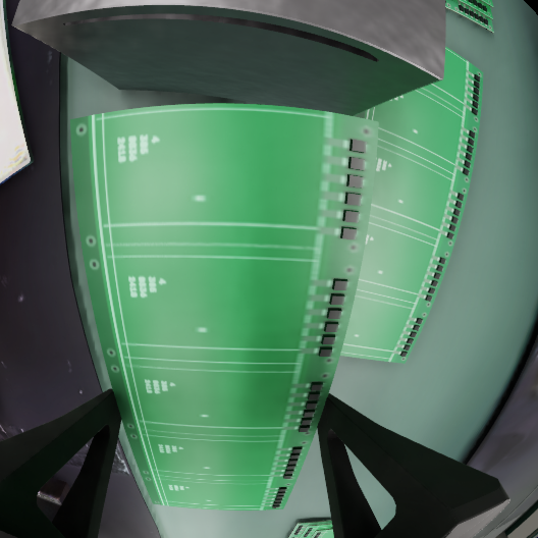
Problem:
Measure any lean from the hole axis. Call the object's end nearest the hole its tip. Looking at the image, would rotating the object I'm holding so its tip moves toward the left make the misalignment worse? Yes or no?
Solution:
Yes
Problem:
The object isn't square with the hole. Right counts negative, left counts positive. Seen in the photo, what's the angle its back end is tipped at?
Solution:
-10°
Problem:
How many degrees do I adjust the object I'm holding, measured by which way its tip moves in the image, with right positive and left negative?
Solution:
10°
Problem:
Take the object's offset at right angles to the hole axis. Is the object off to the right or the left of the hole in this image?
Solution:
The right
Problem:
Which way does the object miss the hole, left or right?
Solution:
right
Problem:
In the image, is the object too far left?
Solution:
No
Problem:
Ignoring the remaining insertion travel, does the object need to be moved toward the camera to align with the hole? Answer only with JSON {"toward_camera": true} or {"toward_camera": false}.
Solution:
{"toward_camera": true}
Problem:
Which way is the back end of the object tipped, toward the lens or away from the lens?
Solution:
Away from the lens
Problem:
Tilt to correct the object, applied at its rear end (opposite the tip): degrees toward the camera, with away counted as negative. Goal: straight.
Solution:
3°
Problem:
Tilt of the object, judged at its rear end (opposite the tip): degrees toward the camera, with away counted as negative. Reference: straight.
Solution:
-3°
